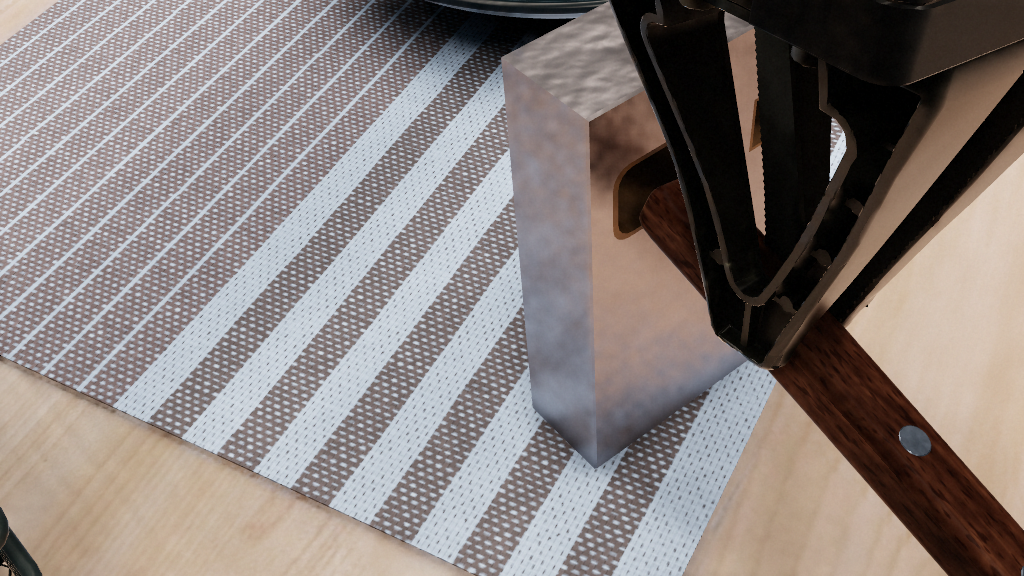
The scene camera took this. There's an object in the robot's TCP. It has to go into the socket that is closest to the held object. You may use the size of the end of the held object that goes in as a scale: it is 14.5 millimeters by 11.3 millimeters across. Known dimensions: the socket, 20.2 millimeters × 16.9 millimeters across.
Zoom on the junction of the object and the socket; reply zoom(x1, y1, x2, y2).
zoom(570, 50, 990, 470)
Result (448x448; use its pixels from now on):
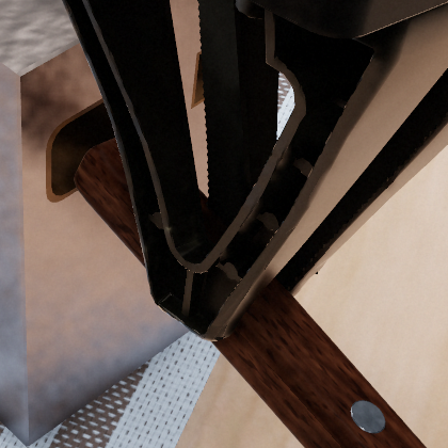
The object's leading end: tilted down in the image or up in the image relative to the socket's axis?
up
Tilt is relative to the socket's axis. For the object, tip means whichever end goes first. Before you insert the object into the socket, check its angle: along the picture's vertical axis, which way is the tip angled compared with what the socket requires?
Up
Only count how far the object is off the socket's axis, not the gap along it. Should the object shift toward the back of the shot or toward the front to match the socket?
Toward the back
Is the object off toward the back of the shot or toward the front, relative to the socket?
Toward the front
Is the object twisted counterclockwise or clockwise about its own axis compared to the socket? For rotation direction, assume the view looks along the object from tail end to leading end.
clockwise
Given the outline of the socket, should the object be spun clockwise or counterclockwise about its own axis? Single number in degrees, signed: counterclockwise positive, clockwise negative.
11.6
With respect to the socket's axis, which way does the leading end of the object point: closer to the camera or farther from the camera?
closer
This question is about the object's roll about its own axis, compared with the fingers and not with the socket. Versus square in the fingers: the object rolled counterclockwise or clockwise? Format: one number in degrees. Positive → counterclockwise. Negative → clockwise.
0.2
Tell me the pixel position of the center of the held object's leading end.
(104, 152)
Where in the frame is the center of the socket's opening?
(93, 143)
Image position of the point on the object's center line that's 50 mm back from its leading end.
(297, 369)
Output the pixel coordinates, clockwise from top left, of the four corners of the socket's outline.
(51, 133), (137, 82), (132, 152), (51, 202)
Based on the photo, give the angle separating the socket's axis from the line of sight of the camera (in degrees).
57.9 degrees
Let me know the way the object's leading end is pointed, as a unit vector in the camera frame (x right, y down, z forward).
[-0.57, -0.73, 0.38]
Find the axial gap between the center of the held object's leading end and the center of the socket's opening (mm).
4.9 mm
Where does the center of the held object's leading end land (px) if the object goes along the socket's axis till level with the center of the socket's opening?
(85, 137)
